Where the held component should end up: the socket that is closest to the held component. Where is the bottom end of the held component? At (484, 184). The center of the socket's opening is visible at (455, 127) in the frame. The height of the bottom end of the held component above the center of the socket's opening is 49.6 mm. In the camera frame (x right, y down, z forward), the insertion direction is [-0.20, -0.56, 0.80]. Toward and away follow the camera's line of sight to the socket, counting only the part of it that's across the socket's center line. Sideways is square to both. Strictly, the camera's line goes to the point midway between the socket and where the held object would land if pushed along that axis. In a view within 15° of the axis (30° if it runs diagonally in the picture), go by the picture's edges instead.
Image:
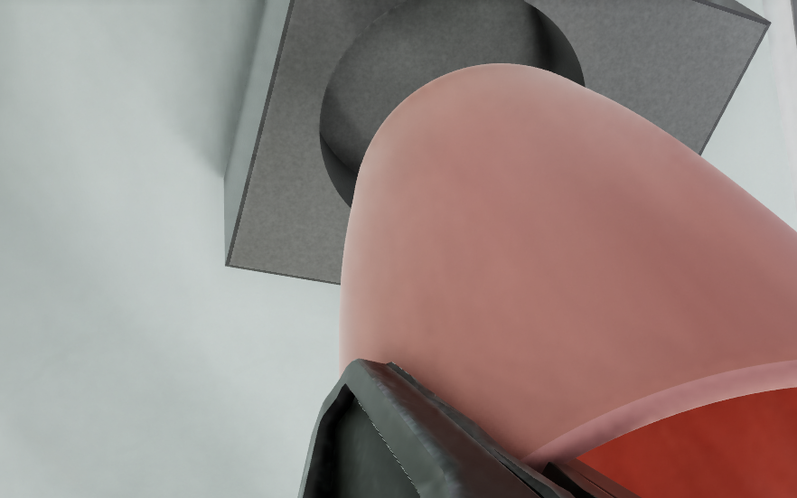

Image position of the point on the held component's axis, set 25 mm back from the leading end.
(515, 248)

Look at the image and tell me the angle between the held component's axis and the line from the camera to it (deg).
32

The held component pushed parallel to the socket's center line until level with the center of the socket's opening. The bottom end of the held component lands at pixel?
(436, 93)

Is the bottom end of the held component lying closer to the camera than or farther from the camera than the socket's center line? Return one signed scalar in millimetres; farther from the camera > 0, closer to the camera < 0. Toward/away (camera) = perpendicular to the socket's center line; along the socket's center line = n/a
-11.0

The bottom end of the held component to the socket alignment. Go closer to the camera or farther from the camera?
farther

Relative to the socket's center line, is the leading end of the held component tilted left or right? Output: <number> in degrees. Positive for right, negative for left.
+1

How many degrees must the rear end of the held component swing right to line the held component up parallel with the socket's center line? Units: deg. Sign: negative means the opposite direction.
+1

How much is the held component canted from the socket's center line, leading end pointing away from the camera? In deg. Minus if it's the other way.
0
